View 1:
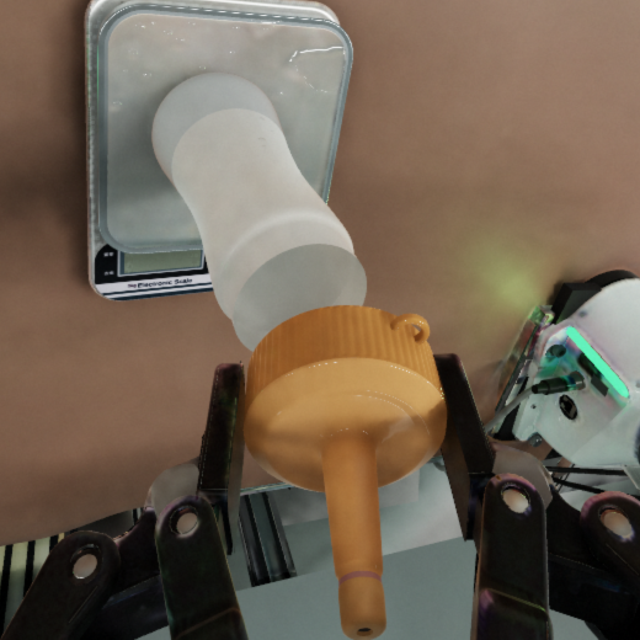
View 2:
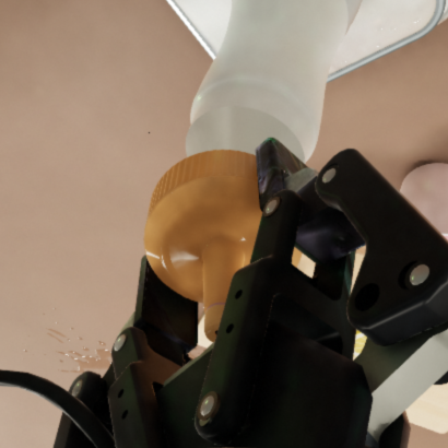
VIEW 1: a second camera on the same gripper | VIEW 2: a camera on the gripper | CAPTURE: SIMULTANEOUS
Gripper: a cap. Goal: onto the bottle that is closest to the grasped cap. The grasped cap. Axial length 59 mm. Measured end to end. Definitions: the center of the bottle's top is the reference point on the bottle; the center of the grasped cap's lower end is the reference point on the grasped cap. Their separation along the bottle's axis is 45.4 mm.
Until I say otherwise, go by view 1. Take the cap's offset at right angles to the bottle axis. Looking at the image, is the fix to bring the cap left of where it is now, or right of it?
The fix is to bring it left.

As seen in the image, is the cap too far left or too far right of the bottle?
Too far right

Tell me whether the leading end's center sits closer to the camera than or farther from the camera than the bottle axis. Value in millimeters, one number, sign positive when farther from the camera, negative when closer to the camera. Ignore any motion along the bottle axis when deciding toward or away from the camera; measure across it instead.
0

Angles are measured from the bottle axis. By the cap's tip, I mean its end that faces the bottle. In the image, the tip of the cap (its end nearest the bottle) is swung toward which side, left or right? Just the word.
right

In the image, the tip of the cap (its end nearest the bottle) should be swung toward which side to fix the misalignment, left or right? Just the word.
left
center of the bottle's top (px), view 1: (289, 279)
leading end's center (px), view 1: (341, 374)
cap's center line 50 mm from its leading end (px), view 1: (359, 576)
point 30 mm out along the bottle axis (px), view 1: (319, 339)
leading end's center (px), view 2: (225, 217)
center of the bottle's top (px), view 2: (251, 134)
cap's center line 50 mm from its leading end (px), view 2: (221, 311)
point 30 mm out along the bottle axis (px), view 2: (235, 185)
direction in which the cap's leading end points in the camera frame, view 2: [-0.03, -0.57, 0.82]
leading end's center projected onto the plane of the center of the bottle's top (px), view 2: (250, 136)
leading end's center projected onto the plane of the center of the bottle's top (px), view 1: (292, 277)

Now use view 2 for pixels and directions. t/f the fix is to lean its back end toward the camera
false

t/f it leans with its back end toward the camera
true
